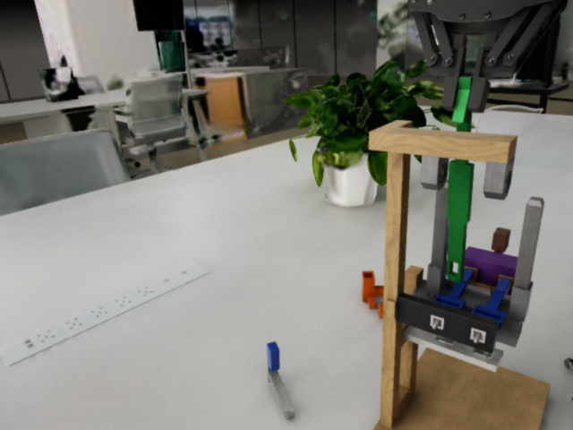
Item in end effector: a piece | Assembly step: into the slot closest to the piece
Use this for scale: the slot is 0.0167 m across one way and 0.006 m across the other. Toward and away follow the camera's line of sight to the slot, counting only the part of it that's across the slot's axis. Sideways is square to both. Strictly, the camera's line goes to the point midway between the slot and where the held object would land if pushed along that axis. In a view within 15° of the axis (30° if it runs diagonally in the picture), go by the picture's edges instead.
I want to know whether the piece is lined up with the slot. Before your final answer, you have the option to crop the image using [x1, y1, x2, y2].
[400, 210, 520, 330]
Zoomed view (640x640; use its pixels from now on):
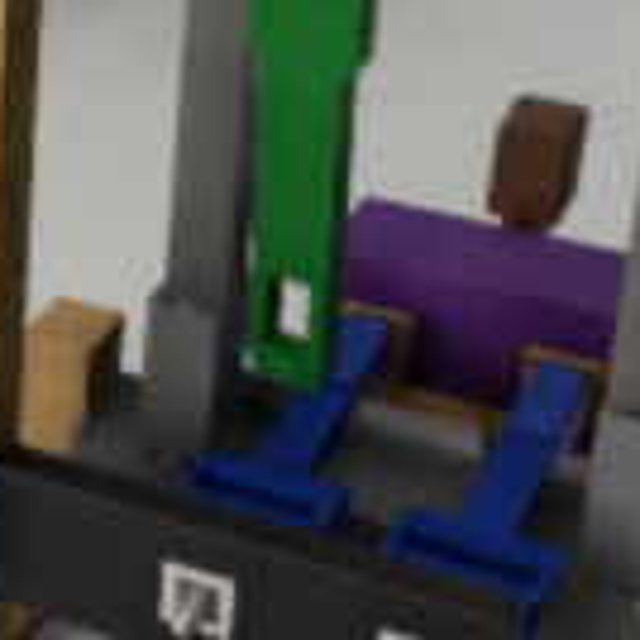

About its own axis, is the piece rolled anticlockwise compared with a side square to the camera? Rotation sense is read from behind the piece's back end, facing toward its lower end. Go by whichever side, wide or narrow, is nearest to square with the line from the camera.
no

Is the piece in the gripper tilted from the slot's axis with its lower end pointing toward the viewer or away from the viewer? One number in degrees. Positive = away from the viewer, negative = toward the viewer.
+6.5

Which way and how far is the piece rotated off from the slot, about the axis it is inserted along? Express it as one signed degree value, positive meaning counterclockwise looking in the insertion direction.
-9.9°

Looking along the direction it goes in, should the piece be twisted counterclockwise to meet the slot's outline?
Yes.

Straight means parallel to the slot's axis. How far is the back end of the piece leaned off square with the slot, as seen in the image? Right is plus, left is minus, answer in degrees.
-1.8°

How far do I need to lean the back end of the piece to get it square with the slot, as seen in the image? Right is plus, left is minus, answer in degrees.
1.8°
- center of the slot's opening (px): (261, 490)
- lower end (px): (290, 383)
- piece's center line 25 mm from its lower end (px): (298, 244)
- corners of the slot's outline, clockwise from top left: (211, 463), (328, 496), (314, 519), (195, 485)
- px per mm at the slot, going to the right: 7.0
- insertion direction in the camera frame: [0.06, 0.92, 0.38]
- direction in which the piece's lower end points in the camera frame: [0.13, 0.88, 0.46]
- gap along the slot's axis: 18.2 mm
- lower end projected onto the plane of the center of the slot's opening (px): (279, 485)
